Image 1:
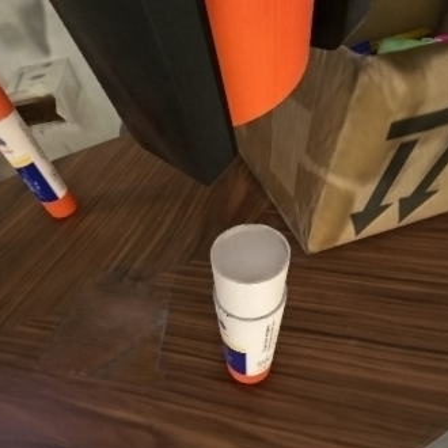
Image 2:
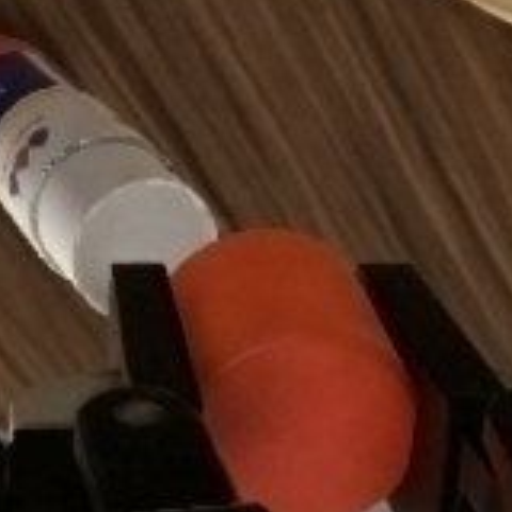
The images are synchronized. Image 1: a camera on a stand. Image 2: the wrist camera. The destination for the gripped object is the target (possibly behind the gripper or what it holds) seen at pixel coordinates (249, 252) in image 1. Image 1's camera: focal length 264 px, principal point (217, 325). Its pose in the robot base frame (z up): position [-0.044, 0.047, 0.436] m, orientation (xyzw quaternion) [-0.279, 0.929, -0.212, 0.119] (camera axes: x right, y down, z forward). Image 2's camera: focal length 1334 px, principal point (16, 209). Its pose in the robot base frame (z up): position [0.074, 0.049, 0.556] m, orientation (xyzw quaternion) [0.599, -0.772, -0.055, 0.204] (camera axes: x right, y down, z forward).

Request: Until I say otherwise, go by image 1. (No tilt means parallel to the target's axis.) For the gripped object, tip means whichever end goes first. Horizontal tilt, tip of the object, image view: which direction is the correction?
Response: Left

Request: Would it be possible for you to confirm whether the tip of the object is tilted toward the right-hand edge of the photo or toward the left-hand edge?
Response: It is tilted toward the right-hand edge.

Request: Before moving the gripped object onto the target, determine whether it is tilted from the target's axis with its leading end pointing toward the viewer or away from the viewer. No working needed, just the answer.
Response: away

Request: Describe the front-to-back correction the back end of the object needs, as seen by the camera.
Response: Leaning away from the camera

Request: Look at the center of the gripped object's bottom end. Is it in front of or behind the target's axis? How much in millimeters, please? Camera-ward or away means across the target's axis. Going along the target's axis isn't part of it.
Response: 4.3 mm behind

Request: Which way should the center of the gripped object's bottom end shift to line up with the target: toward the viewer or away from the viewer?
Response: toward
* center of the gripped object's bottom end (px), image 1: (226, 68)
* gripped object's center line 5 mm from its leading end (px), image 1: (221, 30)
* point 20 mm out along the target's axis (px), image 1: (250, 190)
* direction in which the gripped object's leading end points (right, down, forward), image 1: [0.20, 0.25, 0.95]
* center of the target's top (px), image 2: (145, 251)
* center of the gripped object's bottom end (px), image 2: (257, 323)
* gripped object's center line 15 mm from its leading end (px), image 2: (282, 388)
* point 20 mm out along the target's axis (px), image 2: (193, 302)
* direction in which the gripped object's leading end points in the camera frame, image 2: [-0.03, -0.42, 0.91]
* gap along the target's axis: 40.4 mm
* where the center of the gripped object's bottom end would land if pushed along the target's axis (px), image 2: (147, 216)
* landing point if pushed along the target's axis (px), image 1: (236, 242)

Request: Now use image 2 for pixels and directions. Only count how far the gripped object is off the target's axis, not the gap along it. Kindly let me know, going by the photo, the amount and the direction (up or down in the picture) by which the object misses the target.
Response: Up, 5.9 mm

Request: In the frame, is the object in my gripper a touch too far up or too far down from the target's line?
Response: up
